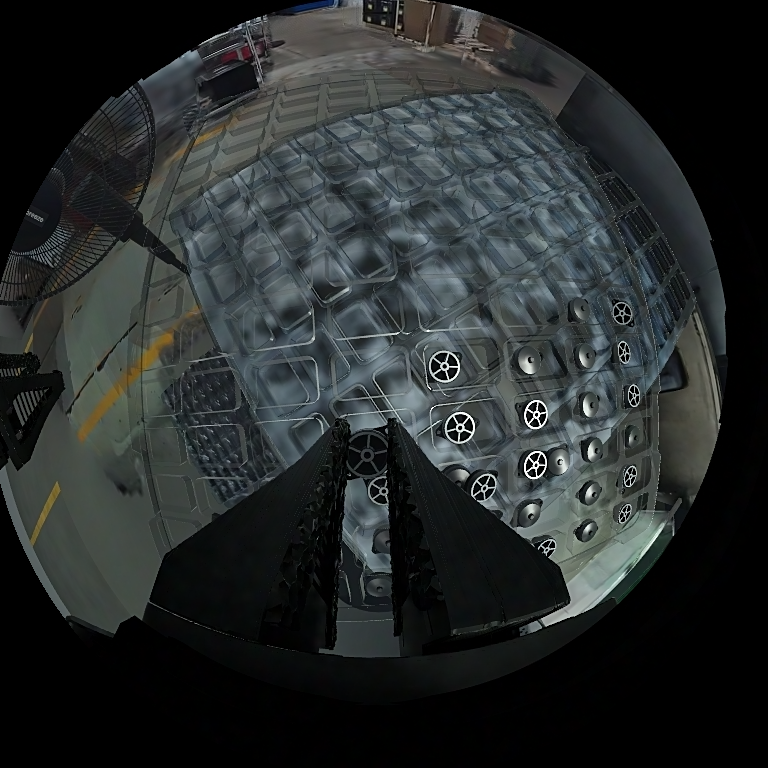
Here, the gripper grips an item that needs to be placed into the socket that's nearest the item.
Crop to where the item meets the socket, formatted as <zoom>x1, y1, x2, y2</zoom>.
<zoom>290, 330, 490, 530</zoom>
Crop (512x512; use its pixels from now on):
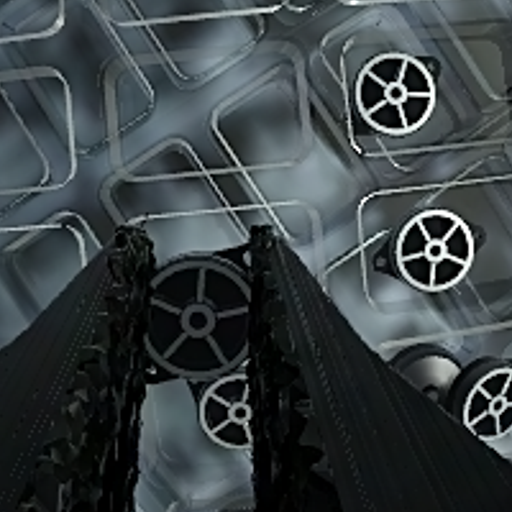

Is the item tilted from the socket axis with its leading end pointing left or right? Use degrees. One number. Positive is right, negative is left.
0.0

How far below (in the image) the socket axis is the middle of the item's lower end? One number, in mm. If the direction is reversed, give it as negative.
1.2

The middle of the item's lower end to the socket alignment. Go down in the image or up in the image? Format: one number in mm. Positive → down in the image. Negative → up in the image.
-1.2
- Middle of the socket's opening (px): (223, 272)
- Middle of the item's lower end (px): (199, 312)
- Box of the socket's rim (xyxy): [114, 196, 332, 345]
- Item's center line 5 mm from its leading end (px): (198, 318)
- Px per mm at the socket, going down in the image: 4.9
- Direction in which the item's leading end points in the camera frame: [-0.02, 0.08, 1.00]

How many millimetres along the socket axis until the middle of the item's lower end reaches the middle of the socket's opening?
Unclear when looking along the axis: about 30 to 45 mm. A side view would help.
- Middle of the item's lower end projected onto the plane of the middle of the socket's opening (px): (206, 278)
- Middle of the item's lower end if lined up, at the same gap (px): (223, 305)
